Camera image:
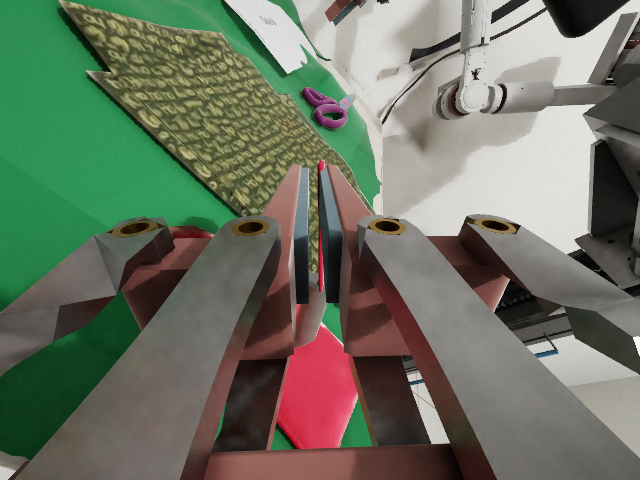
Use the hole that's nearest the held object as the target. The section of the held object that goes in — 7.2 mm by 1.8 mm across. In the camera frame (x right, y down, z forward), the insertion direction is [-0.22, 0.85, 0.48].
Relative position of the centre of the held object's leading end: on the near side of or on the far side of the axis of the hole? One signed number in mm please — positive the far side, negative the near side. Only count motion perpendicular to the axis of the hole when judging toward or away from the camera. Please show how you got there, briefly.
Leading end at [321, 288], hole at [319, 281]
Gap along the axis ≈ 1.7 mm
Pushed straight in, it lands at [320, 291]
Its miss has a component of 9.6 px to the near side
Scale that way ≈ 1.22 px/mm
Offset = 9.6 / 1.22 = 7.9 mm
So: -7.9

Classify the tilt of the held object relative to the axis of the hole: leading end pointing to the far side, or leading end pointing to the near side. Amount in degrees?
4 deg to the near side

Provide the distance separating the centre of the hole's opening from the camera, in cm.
13.6 cm

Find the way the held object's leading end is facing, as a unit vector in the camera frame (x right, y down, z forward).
[0.00, 0.91, 0.41]
